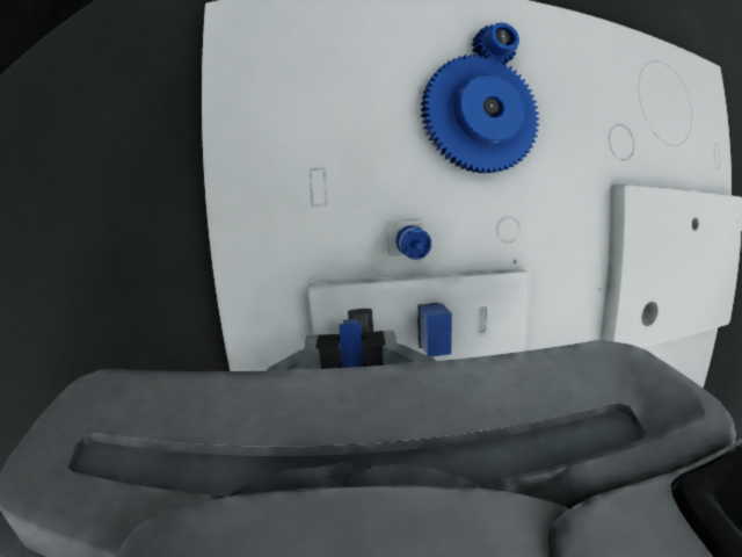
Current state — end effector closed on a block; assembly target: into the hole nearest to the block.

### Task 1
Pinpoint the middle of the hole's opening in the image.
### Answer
(361, 332)
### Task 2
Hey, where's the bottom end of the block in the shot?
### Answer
(351, 337)
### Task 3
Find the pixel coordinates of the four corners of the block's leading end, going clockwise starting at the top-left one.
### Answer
(343, 319), (357, 318), (359, 355), (346, 355)
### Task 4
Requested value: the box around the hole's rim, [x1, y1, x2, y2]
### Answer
[352, 313, 369, 350]
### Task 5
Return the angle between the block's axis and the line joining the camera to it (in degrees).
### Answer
21°
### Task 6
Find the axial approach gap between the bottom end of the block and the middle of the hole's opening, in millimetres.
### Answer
10.4 mm
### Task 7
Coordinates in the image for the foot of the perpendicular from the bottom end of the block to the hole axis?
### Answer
(362, 339)
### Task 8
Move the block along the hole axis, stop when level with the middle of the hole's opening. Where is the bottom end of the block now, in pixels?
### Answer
(350, 330)
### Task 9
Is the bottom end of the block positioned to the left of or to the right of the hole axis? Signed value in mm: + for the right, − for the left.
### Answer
-5.2
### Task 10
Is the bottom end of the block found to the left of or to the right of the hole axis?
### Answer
left
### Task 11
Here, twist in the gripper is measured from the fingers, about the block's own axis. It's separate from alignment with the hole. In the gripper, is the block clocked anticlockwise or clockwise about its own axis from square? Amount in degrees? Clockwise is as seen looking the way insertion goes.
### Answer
0°
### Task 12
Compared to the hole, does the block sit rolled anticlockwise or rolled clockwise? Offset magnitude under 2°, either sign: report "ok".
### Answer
ok
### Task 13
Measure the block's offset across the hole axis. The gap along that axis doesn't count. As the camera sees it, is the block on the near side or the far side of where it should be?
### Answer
the near side
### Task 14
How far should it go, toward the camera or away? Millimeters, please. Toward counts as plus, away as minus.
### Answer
-1.5 mm
